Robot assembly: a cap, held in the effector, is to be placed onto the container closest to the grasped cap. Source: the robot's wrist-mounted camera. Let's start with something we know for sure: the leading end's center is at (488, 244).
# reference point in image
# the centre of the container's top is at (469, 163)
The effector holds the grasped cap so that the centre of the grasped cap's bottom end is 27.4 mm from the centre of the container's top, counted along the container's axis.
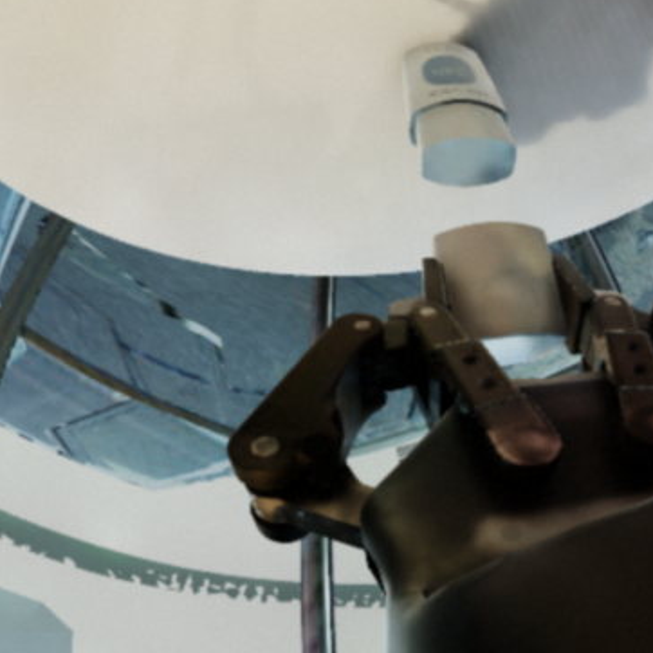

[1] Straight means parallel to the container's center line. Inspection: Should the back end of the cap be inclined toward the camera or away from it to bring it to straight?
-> The back end should be inclined 8° toward the camera.
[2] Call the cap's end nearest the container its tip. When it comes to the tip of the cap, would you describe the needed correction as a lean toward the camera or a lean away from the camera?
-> Away
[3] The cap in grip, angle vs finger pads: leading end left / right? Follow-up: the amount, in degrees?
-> left, 1 degree
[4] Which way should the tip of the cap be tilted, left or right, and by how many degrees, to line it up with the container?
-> Left, 4 degrees
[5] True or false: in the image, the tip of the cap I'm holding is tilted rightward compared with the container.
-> True
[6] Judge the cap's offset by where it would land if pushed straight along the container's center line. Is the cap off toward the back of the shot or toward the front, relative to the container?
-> Toward the back
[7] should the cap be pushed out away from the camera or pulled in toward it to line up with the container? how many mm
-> pulled in toward the camera, 20 mm
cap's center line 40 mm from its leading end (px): (502, 338)
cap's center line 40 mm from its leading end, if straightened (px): (508, 329)
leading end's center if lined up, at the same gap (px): (481, 207)
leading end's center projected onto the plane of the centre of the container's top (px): (476, 199)
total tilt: 9 degrees
